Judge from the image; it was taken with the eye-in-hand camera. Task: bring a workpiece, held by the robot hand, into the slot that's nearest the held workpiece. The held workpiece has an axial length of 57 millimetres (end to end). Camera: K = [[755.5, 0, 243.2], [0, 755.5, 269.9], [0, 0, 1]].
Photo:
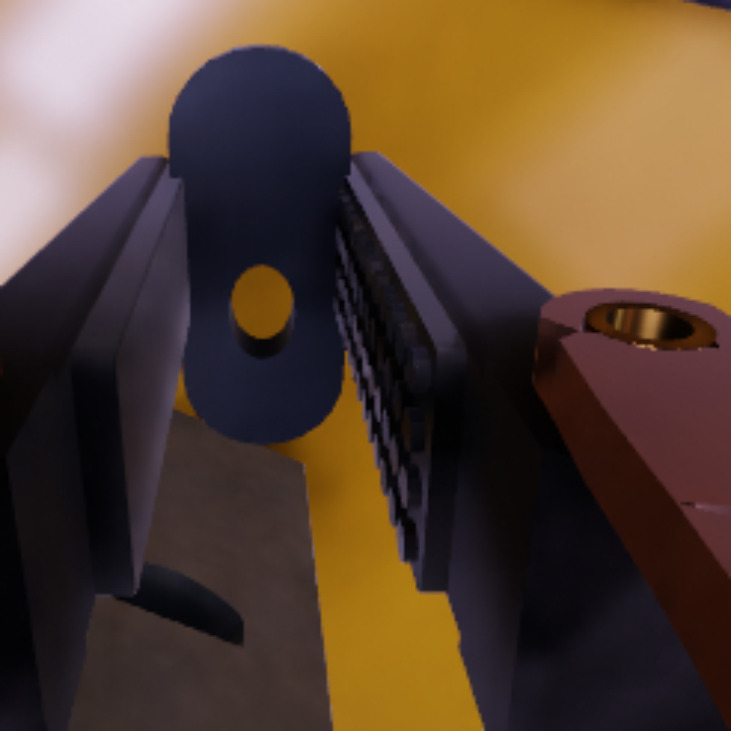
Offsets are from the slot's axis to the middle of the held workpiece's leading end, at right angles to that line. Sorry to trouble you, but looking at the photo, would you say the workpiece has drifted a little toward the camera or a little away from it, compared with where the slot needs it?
toward

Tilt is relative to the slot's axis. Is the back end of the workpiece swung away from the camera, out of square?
No

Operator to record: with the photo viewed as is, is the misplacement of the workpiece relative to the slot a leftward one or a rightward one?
Rightward

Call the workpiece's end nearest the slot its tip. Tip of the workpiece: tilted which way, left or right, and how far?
24.8° to the right
